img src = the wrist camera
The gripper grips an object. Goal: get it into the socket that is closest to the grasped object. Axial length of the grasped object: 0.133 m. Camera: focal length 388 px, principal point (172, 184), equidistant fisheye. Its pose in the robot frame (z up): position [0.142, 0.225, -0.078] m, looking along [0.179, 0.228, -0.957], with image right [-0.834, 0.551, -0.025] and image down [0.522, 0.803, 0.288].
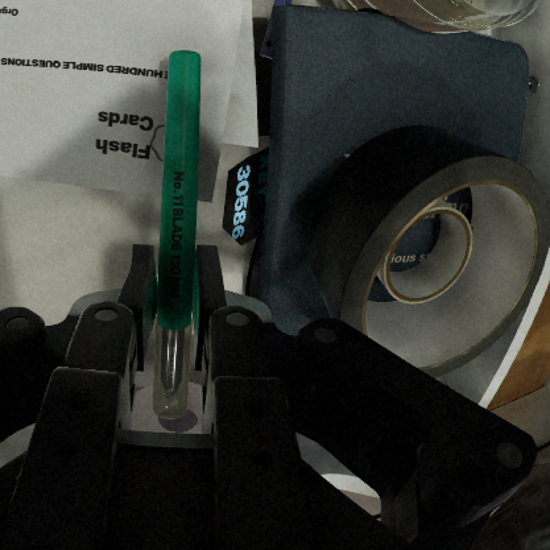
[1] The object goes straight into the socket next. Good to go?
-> Not yet. Tilt the object's tail end 8 degrees toward the camera, pivoting on its leading end. Move the object 3.5 mm right and 1.7 mm away from the camera. Then slide it straight in.
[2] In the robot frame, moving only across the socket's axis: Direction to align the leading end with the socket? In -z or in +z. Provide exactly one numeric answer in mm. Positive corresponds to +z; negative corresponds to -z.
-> -1.5
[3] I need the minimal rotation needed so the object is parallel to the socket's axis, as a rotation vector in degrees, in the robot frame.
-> [-6, 5, 0]
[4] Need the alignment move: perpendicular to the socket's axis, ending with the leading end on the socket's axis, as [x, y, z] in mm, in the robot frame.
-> [-2.9, 2.1, -1.5]
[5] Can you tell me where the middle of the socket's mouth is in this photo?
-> (177, 419)
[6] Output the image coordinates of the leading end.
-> (169, 416)
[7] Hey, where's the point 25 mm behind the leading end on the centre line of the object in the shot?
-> (171, 367)
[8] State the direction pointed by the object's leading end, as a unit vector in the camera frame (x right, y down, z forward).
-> [-0.04, 0.99, 0.16]
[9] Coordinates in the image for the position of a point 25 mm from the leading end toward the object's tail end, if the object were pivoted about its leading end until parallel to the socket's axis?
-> (172, 373)
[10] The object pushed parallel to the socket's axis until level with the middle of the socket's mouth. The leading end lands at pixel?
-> (169, 421)
